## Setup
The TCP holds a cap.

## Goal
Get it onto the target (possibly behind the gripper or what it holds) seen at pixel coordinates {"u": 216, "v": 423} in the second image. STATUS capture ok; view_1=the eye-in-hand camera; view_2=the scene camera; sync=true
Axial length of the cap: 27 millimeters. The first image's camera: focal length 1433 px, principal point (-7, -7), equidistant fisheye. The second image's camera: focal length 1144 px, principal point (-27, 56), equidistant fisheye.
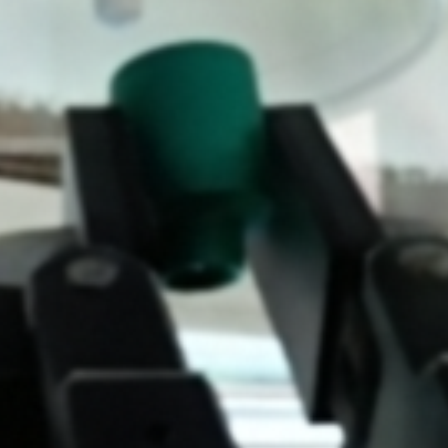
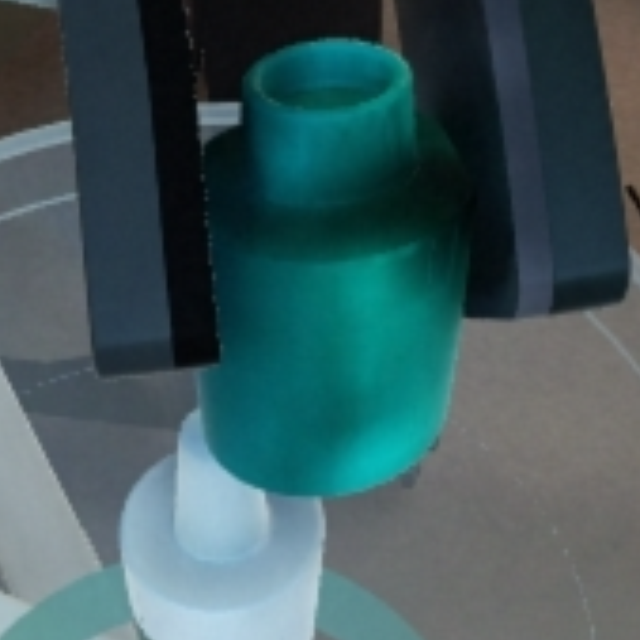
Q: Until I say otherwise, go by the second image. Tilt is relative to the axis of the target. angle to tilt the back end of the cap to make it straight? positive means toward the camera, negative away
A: +11°
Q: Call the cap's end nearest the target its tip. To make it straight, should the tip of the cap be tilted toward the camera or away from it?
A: The tip should be tilted 11° away from the camera.
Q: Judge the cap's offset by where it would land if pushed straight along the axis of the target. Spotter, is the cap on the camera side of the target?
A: Yes
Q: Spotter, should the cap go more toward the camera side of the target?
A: No
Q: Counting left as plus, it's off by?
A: -8.1 mm
